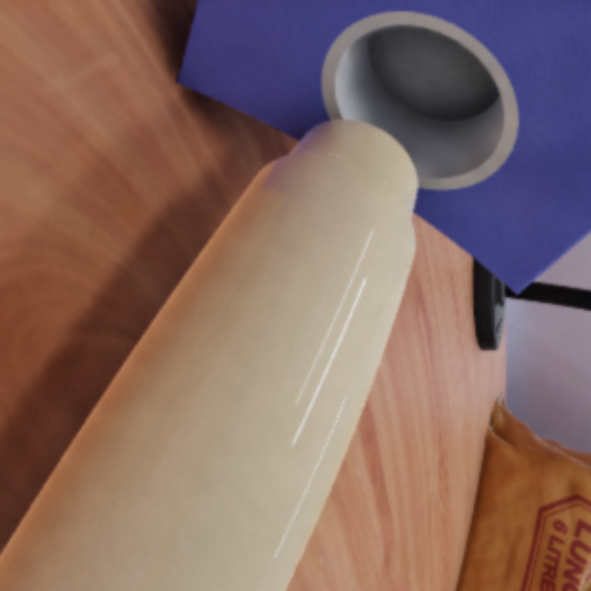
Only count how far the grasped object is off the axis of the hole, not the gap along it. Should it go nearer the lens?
Yes
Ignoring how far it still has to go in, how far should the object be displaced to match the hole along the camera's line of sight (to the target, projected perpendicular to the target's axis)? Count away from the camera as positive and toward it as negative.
-19 mm
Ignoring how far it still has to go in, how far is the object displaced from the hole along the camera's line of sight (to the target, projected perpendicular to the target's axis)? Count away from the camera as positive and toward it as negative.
+19 mm
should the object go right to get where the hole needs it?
yes
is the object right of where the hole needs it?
no
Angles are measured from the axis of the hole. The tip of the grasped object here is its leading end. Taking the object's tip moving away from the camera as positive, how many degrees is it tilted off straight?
-3°
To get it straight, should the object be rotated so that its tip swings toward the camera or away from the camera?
Away from the camera
